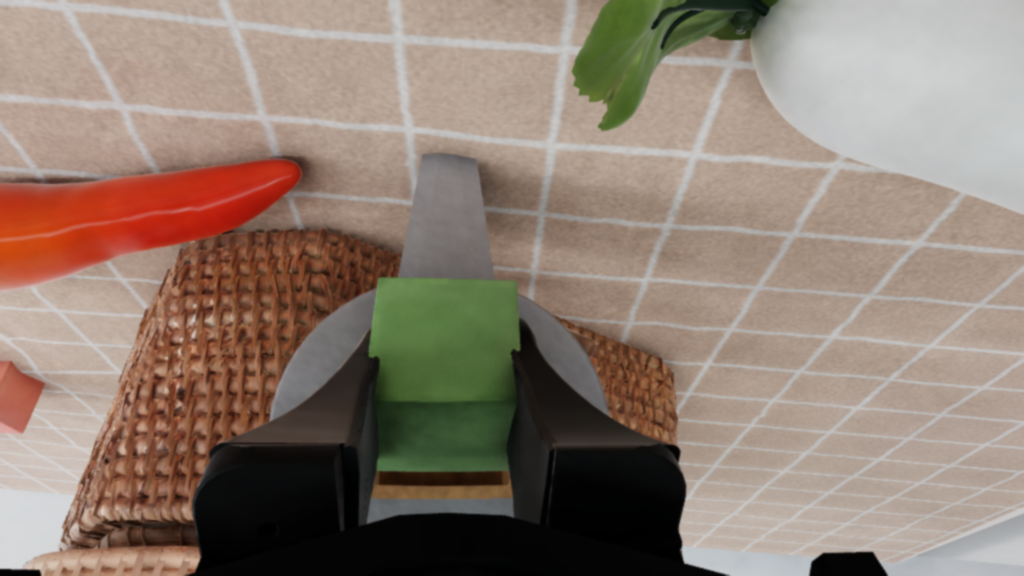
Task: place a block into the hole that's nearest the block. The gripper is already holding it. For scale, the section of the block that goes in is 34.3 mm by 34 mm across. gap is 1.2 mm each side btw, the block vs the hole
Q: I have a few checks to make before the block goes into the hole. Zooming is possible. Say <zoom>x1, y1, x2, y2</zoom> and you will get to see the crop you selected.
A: <zoom>300, 266, 610, 576</zoom>
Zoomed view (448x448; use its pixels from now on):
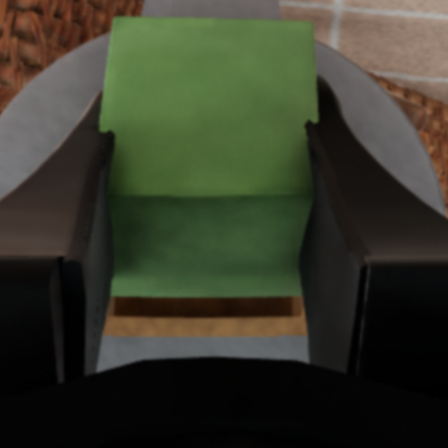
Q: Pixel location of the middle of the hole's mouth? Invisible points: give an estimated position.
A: [207, 222]
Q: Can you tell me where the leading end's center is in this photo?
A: [210, 212]
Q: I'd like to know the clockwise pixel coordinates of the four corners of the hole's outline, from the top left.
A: [117, 133], [299, 136], [304, 318], [104, 317]
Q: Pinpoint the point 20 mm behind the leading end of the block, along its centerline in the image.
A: [211, 151]
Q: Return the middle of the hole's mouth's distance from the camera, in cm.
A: 20.9 cm
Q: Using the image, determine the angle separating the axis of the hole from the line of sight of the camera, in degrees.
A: 20
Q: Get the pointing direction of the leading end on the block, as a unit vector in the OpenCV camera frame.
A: [-0.07, 0.64, 0.76]
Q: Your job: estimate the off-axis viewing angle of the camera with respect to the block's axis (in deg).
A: 31
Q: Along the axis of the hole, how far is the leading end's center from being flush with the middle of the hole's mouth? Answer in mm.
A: 10.9 mm
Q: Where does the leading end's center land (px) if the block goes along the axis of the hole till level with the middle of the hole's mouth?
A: [209, 233]
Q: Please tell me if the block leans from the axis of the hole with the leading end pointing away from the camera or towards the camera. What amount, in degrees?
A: 10° towards
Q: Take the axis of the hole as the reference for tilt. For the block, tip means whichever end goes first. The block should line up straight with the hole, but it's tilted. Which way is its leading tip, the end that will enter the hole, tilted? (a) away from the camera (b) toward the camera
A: b
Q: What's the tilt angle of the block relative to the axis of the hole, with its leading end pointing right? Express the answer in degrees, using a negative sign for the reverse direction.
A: 2
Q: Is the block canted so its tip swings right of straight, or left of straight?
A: Right
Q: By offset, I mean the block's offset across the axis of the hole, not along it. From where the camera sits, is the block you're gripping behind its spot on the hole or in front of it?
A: In front
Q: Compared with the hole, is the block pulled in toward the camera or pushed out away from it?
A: Pulled in
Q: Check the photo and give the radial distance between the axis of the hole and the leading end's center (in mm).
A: 2.2
